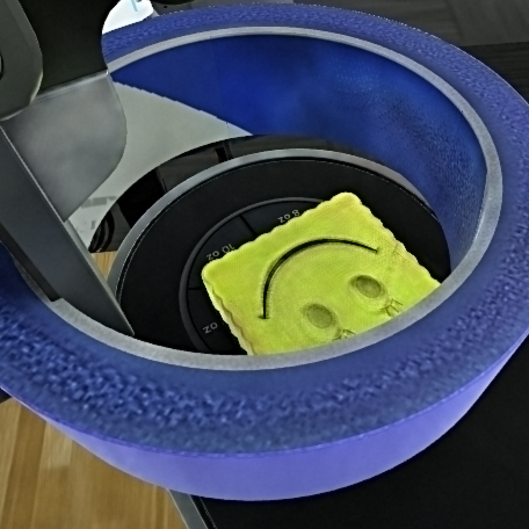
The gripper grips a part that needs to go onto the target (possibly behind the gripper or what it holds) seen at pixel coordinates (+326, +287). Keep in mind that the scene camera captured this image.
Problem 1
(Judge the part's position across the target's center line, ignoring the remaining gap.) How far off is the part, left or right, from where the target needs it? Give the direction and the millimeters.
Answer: 13 mm left

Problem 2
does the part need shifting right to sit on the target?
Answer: yes

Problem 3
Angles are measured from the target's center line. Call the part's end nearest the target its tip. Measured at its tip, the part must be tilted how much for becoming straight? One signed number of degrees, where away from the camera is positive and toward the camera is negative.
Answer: +4°

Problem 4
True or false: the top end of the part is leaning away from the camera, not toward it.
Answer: True

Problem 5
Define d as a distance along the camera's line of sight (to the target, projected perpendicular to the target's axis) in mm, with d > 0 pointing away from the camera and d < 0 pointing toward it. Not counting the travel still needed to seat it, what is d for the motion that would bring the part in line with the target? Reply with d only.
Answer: 3
